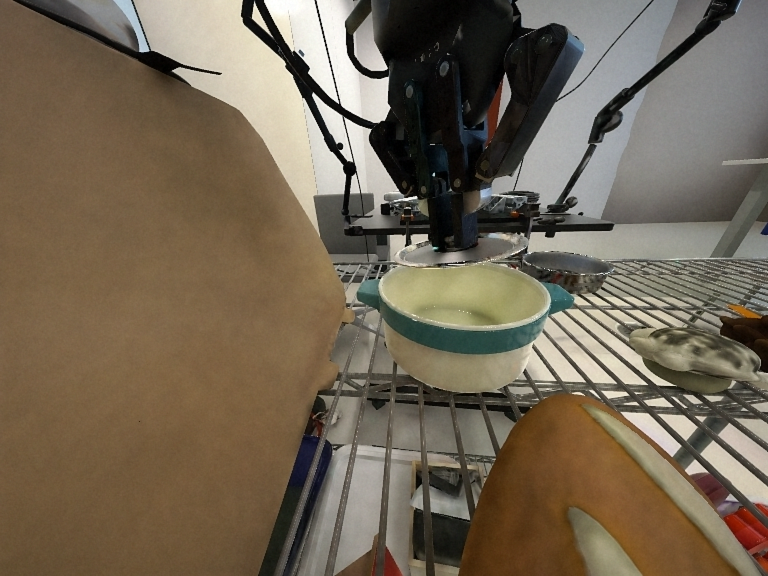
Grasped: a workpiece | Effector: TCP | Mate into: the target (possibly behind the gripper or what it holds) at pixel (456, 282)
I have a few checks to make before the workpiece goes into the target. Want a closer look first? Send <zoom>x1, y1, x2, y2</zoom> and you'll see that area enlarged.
<zoom>320, 120, 610, 410</zoom>
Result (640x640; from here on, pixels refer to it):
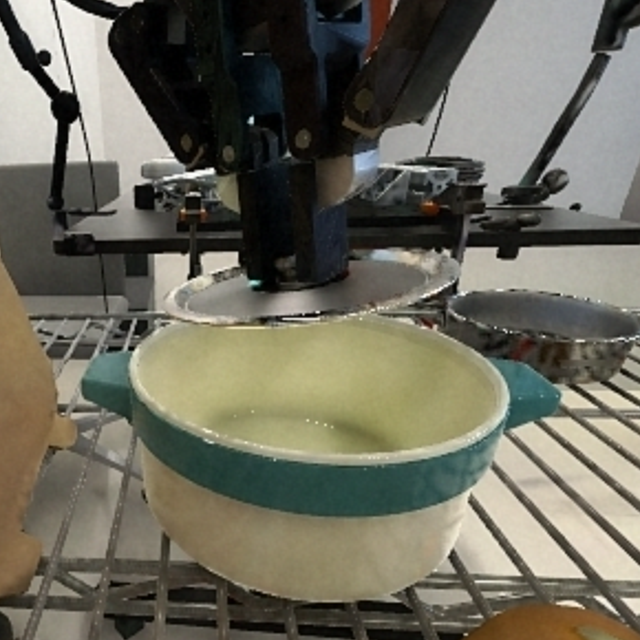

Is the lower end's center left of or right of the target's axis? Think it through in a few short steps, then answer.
Lower end at (297, 290), target at (300, 357)
Gap along the axis ≈ 22.4 mm
Pushed straight in, it lands at (292, 347)
Its miss has a component of 8.8 px left
Scale that way ≈ 2.81 px/mm
Offset = 8.8 / 2.81 = 3.1 mm
So: Left

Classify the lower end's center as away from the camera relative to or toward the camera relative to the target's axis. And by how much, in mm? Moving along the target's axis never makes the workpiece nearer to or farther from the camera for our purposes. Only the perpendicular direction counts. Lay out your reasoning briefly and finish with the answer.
Lower end at (297, 290), target at (300, 357)
Gap along the axis ≈ 22.4 mm
Pushed straight in, it lands at (292, 347)
Its miss has a component of 9.7 px away from the camera
Scale that way ≈ 1.05 px/mm
Offset = 9.7 / 1.05 = 9.2 mm
So: 9.2 mm away

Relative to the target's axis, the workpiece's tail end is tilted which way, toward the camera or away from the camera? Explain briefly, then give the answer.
If it were straight, the workpiece would be seen about 74° from end-on
It's seen about 76° from end-on
Its tail end leans 76 - 74 = 2° away from the camera, so its lower end points toward the camera
So: Away

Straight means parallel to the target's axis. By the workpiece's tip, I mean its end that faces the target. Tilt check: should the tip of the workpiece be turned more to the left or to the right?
left

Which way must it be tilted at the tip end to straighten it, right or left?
left
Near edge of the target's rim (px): (293, 451)
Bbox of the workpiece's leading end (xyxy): [180, 261, 435, 330]
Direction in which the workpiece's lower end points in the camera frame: [0.19, 0.92, 0.35]
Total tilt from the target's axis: 9 deg
